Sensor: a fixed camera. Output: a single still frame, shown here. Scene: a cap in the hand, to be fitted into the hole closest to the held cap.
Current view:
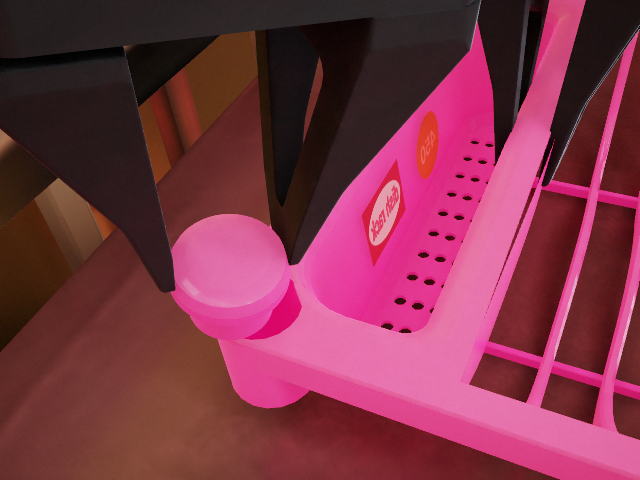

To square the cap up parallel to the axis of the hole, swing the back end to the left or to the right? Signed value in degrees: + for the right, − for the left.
-7

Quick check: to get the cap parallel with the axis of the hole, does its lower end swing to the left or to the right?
Right

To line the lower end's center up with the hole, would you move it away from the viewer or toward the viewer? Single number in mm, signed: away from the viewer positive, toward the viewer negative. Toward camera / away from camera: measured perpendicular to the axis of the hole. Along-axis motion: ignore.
4.4

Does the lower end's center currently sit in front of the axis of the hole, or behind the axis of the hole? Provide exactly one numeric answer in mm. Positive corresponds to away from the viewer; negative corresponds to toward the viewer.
-4.4

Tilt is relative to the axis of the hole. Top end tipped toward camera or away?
toward
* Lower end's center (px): (231, 302)
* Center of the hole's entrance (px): (260, 304)
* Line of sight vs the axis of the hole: 41 degrees
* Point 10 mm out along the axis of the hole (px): (254, 280)
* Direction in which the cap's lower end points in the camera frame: [-0.08, 0.60, 0.80]
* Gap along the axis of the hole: 9.0 mm
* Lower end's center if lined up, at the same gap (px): (255, 283)
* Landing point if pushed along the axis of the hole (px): (237, 323)
